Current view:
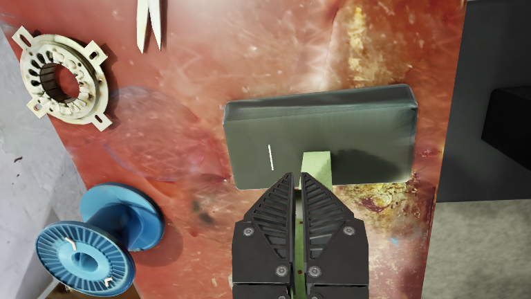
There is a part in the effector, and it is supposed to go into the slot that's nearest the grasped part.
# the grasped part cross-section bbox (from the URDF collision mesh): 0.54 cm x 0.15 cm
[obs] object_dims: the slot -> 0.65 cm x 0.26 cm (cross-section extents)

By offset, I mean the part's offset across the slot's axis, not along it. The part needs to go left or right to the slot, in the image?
Right
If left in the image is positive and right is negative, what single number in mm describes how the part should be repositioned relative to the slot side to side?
-2.5 mm
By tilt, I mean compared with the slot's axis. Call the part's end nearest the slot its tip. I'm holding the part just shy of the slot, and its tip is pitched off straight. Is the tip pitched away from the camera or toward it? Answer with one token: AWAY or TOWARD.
AWAY
